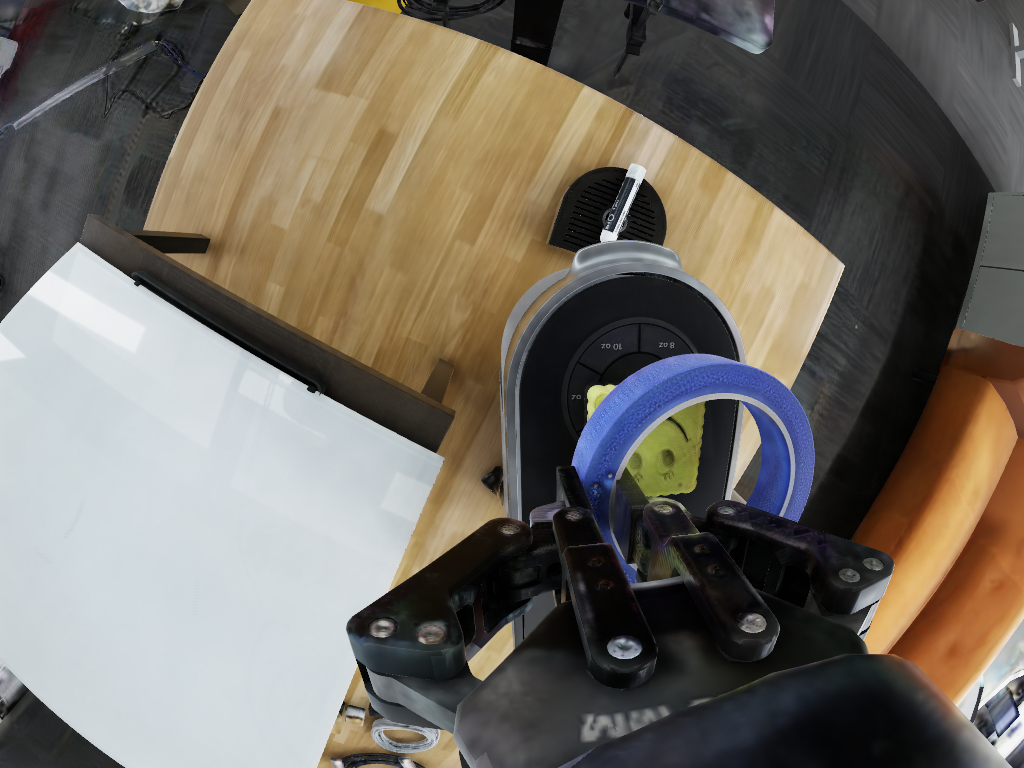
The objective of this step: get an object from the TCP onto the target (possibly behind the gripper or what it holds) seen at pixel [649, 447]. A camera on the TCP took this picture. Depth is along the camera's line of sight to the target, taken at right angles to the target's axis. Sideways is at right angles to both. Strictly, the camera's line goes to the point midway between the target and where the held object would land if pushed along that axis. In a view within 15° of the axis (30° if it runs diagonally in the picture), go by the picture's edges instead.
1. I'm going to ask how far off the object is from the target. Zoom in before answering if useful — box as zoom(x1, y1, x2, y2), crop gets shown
zoom(470, 300, 820, 650)
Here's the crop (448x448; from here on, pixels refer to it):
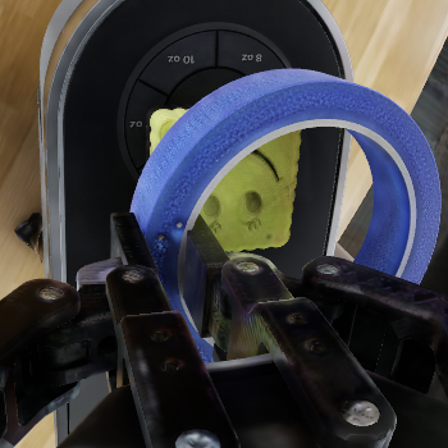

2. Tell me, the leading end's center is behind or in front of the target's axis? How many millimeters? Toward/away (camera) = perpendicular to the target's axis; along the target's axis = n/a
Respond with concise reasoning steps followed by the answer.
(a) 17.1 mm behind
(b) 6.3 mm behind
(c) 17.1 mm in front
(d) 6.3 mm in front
Leading end at (277, 221), target at (230, 189)
Gap along the axis ≈ 8.8 mm
Pushed straight on, it lands at (267, 211)
Its miss has a component of 41.6 px away from the viewer
Scale that way ≈ 2.43 px/mm
Offset = 41.6 / 2.43 = 17.1 mm
Final answer: a

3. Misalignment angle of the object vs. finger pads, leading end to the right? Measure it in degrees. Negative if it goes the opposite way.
0

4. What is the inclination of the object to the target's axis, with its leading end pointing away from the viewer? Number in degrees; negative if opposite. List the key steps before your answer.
Leading end at (277, 221)
20 mm back along its center line: (301, 246)
If it were straight, that would be at (302, 249)
The difference has a component of 2.6 px toward the viewer
At about 2.45 px/mm, that's 2.6 / 2.45 = 1.1 mm
Its tail end leans asin(1.1 / 20) = 3° that way, so its leading end points away from the viewer
Final answer: +3
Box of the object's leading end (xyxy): [128, 68, 402, 348]
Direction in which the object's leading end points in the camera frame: [-0.02, -0.20, 0.98]
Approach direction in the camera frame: [-0.04, -0.25, 0.97]
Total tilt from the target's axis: 3 degrees
